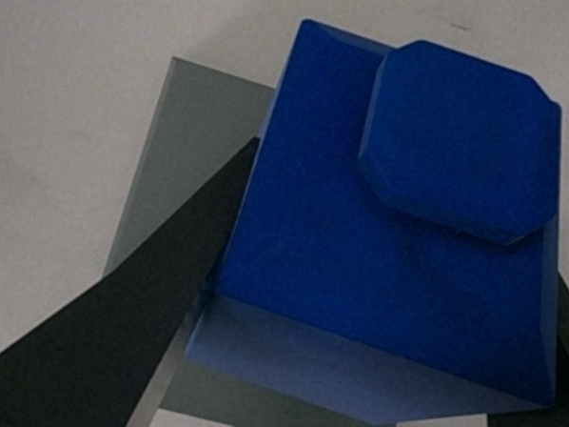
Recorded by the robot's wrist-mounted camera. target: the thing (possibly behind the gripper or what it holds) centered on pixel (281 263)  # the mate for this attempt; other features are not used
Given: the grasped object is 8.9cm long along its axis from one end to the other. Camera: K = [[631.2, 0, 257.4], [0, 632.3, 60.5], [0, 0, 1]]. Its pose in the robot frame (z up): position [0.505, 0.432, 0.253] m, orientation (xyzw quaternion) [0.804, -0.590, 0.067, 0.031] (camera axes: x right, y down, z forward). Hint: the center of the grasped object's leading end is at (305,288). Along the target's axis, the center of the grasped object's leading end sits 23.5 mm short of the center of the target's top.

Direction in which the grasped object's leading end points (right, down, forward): [-0.16, 0.52, 0.84]
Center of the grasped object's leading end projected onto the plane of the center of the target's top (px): (286,260)
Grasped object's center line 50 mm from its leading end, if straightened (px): (374,390)
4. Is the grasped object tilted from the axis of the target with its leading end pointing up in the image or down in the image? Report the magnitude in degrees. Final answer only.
Down, 29°
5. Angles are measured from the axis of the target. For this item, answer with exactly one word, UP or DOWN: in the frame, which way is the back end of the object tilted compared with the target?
UP
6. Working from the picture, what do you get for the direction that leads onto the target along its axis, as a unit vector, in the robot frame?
[0.00, 0.00, -1.00]
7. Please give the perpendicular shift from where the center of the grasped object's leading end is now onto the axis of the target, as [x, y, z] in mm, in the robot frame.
[-1.3, 1.2, 0.0]
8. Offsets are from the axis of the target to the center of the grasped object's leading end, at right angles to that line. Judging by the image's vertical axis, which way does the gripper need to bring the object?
Down
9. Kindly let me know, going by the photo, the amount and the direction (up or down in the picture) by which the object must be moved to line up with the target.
Down, 1 mm
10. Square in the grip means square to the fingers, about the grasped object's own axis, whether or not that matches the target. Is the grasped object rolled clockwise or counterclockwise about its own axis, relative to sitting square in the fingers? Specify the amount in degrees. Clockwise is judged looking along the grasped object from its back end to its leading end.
Clockwise, 1°
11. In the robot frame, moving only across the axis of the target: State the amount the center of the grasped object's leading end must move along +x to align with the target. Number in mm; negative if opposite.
-1
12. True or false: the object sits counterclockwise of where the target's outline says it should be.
False.
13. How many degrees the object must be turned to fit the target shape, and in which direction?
4° counterclockwise
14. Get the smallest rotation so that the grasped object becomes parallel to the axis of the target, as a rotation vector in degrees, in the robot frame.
[7, -29, 0]
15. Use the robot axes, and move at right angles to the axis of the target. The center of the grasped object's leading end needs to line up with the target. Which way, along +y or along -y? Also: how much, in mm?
+y, 1 mm
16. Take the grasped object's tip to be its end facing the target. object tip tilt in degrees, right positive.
-2
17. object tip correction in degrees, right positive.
2
